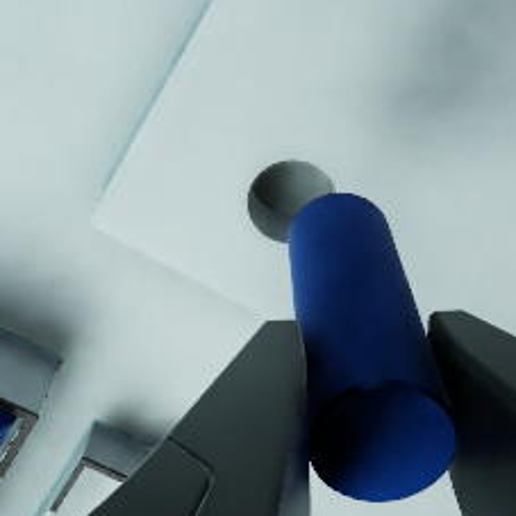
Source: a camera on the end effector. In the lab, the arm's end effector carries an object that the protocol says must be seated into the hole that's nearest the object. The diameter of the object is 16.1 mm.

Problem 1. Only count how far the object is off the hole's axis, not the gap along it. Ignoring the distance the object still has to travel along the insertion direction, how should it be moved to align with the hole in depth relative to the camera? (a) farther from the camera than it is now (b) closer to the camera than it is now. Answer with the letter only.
a
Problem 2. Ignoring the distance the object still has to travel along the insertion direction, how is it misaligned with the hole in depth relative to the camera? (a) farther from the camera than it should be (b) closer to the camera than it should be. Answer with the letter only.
b
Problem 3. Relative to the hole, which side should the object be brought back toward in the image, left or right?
Left
